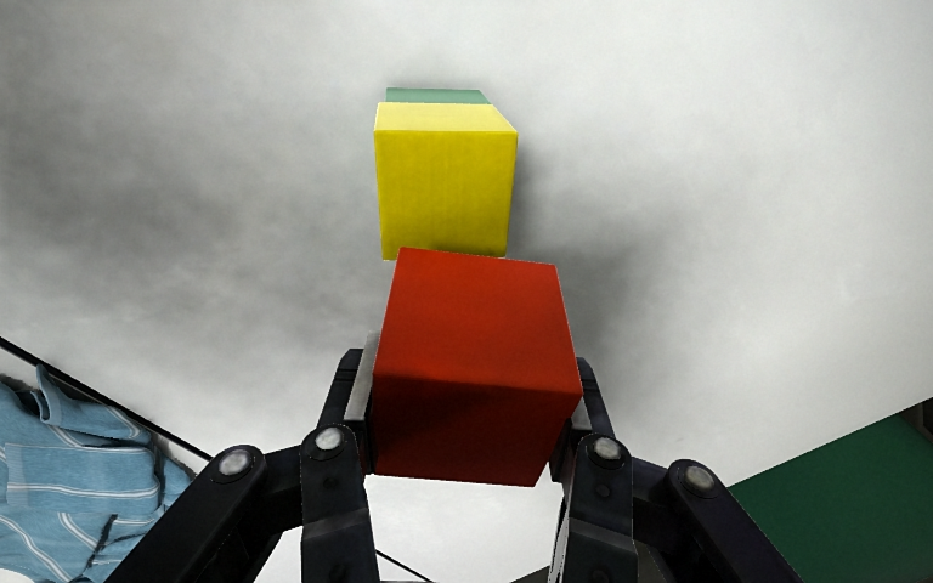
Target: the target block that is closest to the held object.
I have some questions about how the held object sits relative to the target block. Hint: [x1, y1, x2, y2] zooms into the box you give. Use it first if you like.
[270, 50, 710, 490]
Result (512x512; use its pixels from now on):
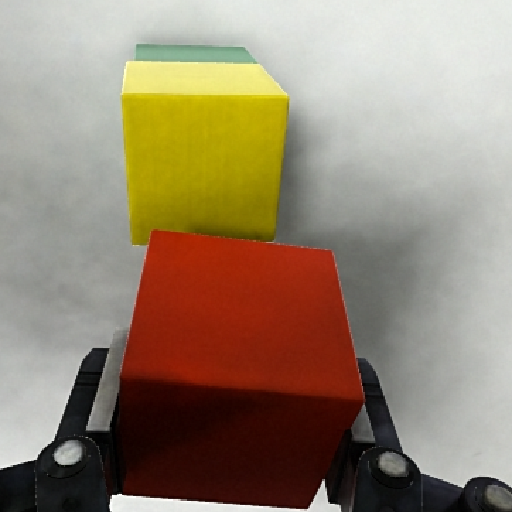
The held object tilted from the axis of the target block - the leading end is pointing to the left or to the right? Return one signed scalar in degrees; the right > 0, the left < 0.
10
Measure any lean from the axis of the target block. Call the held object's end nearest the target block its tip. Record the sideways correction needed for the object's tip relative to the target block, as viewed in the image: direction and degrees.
Left, 10°
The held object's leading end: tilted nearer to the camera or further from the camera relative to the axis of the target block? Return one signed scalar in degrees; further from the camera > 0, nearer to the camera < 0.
-6
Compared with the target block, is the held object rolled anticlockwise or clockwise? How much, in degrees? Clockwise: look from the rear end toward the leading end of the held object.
Clockwise, 5°
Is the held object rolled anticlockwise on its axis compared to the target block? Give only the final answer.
No
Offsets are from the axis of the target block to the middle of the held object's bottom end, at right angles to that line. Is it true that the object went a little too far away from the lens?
Yes
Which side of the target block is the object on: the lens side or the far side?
the far side
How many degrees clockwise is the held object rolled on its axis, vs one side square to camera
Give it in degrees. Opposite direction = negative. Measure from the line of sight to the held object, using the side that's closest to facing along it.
7
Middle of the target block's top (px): (206, 176)
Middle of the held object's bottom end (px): (231, 303)
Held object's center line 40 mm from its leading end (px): (229, 419)
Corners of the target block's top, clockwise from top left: (120, 93), (291, 95), (275, 243), (130, 247)
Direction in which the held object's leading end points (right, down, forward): [0.02, -0.66, 0.75]
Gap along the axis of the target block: 30.0 mm
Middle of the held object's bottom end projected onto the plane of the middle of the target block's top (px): (219, 253)
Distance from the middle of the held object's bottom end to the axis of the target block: 28.6 mm
